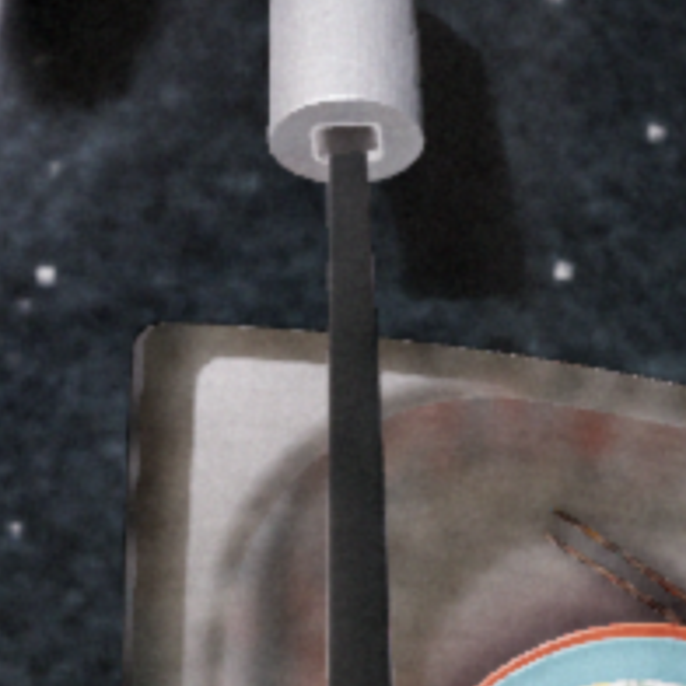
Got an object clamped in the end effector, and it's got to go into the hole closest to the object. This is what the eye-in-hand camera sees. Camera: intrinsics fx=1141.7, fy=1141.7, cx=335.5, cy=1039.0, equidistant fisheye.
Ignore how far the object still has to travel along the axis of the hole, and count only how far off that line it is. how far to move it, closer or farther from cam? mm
farther, 9.5 mm
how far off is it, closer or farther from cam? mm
closer, 9.5 mm
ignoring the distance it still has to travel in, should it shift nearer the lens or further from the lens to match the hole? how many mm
further from the lens, 9.5 mm
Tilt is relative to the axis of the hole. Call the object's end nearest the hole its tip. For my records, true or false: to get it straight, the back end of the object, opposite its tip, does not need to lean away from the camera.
False
